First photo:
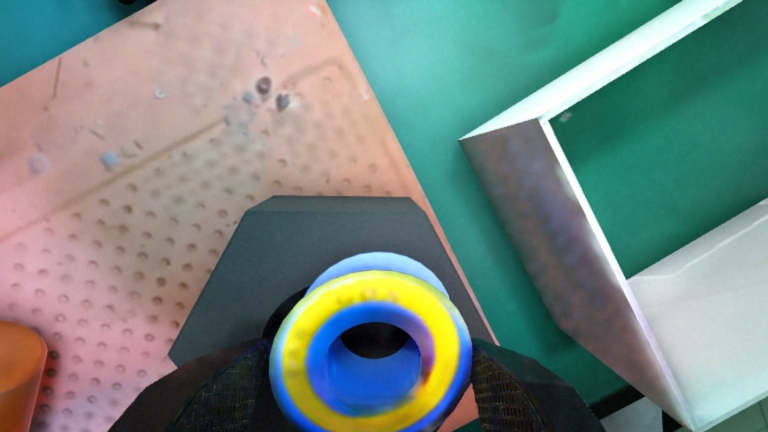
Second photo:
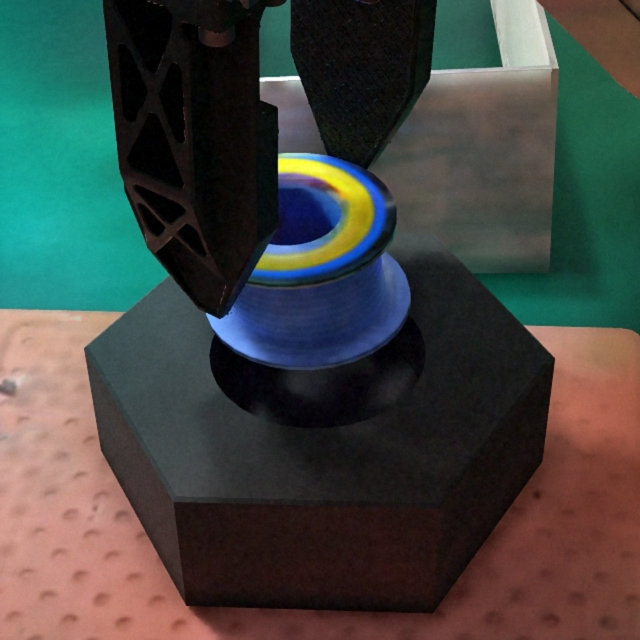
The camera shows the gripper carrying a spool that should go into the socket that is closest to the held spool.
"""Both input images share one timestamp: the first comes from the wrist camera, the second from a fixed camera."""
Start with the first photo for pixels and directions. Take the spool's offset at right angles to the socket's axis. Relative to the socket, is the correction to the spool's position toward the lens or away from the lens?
Away from the lens
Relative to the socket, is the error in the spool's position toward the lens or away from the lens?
Toward the lens
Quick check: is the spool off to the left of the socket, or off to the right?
It's off to the right.
